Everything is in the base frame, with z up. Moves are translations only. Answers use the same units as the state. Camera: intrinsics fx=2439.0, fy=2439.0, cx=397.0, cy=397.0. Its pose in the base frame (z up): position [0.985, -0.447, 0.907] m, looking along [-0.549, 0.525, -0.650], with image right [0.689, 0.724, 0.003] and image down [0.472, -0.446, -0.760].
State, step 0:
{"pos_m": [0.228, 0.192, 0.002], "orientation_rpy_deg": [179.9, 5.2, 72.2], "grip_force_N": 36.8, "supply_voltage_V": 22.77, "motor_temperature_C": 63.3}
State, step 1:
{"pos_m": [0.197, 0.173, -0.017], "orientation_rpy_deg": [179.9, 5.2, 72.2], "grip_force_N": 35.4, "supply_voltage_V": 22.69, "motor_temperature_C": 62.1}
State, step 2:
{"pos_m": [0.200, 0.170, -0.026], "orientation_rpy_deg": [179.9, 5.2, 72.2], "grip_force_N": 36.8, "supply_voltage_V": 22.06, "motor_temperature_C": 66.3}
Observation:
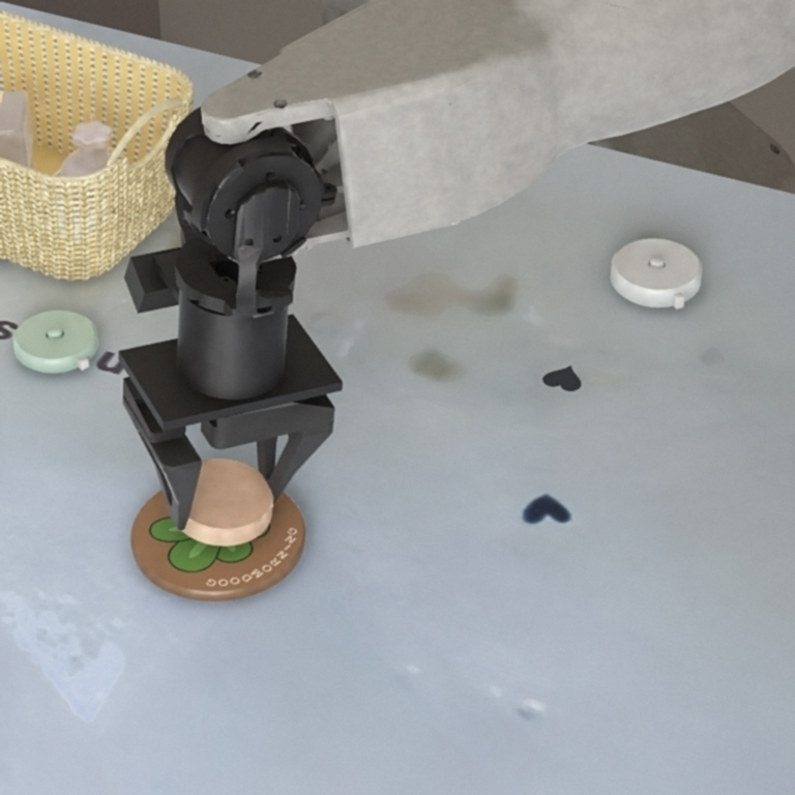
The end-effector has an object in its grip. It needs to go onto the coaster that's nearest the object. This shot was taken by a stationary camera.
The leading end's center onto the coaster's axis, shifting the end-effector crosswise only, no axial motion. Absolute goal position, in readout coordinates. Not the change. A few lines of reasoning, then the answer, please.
Now at [0.200, 0.170, -0.026]
Move by [0.006, -0.008, 0.000]
x: 0.200 + 0.006 = 0.206
y: 0.170 - 0.008 = 0.162
z: -0.026 + 0.000 = -0.026
Answer: [0.206, 0.162, -0.026]
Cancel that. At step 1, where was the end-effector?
[0.197, 0.173, -0.017]
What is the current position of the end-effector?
[0.200, 0.170, -0.026]
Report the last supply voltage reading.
22.06 V
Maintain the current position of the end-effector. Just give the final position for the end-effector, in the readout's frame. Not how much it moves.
[0.200, 0.170, -0.026]
